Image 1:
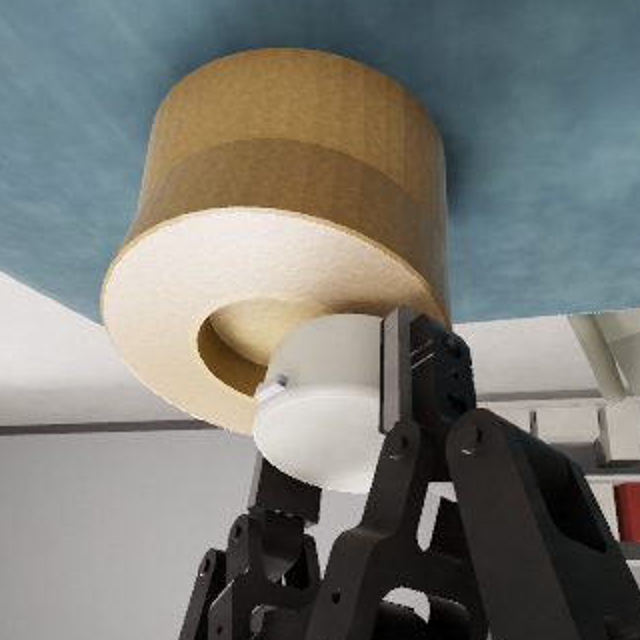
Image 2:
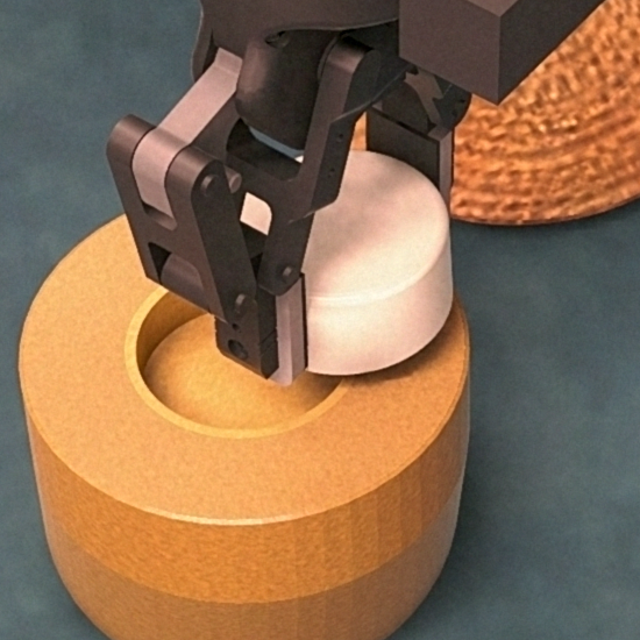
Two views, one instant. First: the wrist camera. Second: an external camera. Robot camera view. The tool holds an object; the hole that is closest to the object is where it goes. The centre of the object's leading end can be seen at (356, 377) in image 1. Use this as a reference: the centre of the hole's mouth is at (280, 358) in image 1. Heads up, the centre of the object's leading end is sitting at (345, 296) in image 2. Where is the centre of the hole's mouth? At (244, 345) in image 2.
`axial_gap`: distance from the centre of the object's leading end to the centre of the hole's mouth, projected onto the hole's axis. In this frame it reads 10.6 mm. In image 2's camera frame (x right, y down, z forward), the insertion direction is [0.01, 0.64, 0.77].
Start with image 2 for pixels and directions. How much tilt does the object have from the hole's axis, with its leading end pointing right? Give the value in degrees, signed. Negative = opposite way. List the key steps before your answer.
Leading end at (345, 296)
20 mm back along its center line: (341, 241)
If it were straight, that would be at (343, 243)
The difference has a component of 2.4 px left
At about 4.01 px/mm, that's 2.4 / 4.01 = 0.6 mm
Its tail end leans asin(0.6 / 20) = 2° that way, so its leading end points right
So: 2

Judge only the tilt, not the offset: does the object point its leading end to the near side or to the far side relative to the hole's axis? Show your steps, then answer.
Leading end at (345, 296)
20 mm back along its center line: (341, 241)
If it were straight, that would be at (343, 243)
The difference has a component of 2.5 px to the far side
At about 2.95 px/mm, that's 2.5 / 2.95 = 0.8 mm
Its tail end leans asin(0.8 / 20) = 2° that way, so its leading end points to the near side
So: near side

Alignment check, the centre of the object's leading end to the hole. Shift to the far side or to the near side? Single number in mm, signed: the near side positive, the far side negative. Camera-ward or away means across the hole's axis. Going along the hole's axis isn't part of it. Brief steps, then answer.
Image 2: leading end at (345, 296), hole at (244, 345)
Image 1: leading end at (356, 377), hole at (280, 358)
Let g be the gap along the axis, d the offset away from image 2's camera, and s the offset to the right in image 2
s ≈ 26.6 mm
In image 2 it looks 10.4 mm out along the axis: 0.66 g + 0.75 d - 0.02 s = 10.4
In image 1 it looks 1.0 mm out along the axis: 0.79 g - 0.59 d - 0.16 s = 1.0
Solving: g = 10.6 mm, d = 5.3 mm
So: 5.3
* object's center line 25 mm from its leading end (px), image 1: (348, 445)
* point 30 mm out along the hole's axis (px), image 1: (265, 435)
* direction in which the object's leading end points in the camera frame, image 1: [0.10, -0.79, 0.60]
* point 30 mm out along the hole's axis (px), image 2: (238, 266)
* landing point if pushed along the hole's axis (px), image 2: (347, 324)
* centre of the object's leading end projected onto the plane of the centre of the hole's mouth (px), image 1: (358, 351)
